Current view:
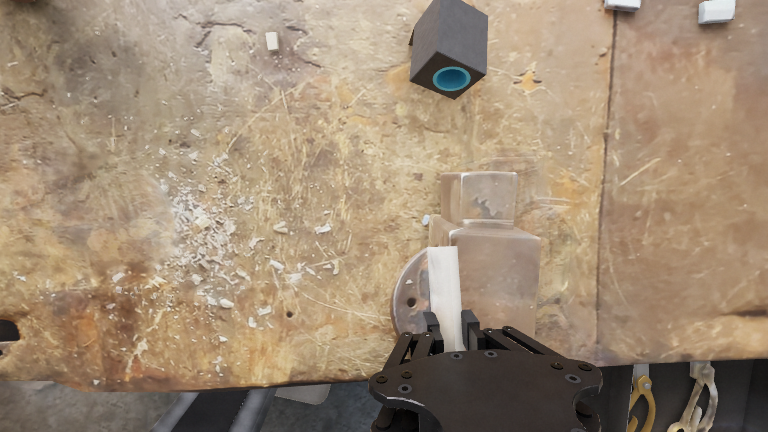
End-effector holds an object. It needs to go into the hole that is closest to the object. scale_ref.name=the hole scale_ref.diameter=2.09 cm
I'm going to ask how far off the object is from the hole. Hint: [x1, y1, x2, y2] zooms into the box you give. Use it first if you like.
[300, 10, 720, 430]
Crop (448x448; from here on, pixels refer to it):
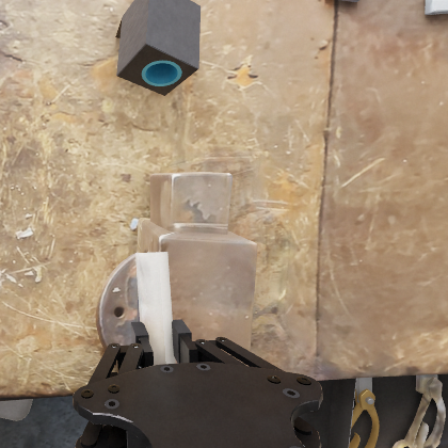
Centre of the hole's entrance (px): (161, 74)
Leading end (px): (151, 251)
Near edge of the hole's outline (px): (162, 62)
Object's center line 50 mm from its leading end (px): (157, 340)
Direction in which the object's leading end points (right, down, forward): [-0.05, -1.00, 0.06]
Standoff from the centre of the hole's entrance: 119 mm
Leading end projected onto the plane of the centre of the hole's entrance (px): (161, 73)

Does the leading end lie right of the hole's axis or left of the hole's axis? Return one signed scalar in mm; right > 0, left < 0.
0

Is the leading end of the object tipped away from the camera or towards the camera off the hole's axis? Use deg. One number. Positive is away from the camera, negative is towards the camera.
-11.6

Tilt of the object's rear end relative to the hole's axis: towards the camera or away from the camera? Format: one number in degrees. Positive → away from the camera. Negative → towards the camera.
11.6

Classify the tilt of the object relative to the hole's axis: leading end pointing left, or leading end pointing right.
Left

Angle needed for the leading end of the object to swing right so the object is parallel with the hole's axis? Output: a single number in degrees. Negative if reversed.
7.0
